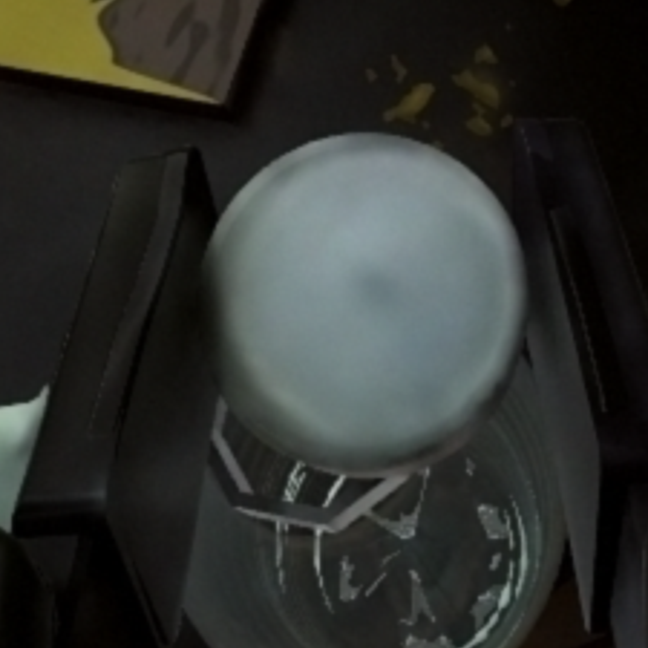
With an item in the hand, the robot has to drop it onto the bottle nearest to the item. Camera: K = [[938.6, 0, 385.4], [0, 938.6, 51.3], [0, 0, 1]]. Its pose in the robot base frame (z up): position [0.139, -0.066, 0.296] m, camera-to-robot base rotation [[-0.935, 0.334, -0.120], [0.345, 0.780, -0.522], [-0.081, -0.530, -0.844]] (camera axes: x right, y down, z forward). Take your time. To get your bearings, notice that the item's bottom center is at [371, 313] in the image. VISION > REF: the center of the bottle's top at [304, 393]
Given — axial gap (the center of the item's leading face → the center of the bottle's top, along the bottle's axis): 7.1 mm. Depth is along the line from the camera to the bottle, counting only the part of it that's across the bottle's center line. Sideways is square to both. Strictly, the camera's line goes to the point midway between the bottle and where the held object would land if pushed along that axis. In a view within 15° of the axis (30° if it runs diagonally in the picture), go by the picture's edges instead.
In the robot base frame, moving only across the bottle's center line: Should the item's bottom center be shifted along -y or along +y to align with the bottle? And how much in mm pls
3 mm +y

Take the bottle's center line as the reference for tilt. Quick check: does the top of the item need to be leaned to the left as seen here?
No.

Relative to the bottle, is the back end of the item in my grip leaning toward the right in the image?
No

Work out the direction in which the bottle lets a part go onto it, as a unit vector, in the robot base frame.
[0.00, 0.00, -1.00]

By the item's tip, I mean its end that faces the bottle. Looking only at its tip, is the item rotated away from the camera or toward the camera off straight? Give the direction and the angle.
Away from the camera, 4.5°

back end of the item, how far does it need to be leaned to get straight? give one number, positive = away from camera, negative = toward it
+4.5°

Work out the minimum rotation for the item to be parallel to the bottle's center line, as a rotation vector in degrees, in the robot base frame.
[5, -2, 0]

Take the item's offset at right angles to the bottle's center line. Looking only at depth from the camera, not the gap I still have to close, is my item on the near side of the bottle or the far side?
It's on the far side.

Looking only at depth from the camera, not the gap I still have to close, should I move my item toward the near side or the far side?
Toward the near side.

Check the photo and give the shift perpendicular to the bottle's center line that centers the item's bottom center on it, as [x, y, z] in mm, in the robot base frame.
[9.0, 2.9, 0.0]

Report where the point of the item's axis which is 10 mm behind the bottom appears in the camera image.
[360, 290]

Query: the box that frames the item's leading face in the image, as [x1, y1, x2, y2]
[222, 170, 523, 478]

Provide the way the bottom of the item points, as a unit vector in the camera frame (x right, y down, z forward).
[0.08, 0.45, 0.89]

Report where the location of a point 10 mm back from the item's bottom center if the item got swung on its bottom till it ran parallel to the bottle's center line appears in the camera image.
[360, 280]

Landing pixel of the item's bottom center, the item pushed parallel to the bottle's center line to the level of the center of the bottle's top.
[377, 333]

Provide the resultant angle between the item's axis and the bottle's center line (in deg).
5.1
